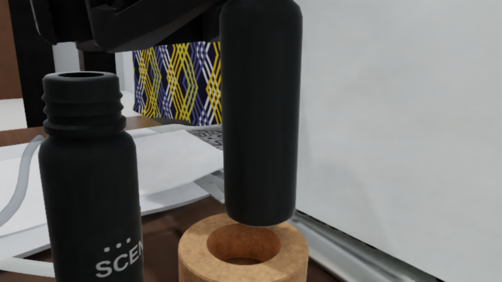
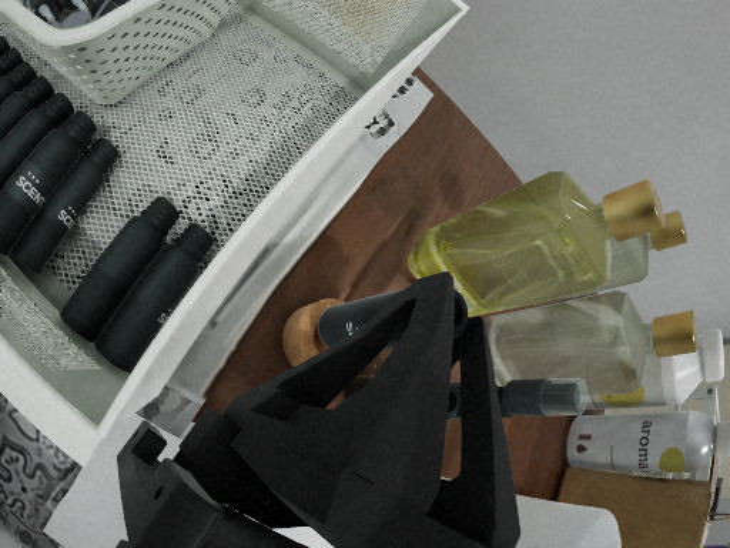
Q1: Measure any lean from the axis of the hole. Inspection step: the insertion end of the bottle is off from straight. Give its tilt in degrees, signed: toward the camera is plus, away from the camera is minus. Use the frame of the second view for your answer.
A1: 2°
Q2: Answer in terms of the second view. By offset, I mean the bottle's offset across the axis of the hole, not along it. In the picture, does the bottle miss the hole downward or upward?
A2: It misses upward in the picture.
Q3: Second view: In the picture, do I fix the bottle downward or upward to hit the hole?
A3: Fix it downward in the picture.
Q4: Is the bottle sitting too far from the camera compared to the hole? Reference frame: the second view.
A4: No
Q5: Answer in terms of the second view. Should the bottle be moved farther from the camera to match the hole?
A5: Yes
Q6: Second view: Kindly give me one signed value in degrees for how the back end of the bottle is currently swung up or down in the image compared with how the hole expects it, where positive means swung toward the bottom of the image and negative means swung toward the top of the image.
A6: +2°
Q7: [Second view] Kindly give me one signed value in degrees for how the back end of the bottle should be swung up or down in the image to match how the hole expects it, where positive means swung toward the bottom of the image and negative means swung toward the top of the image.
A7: -2°
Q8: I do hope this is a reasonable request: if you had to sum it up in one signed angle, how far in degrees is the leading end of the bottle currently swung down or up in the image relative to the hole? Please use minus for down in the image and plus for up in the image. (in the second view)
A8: +2°
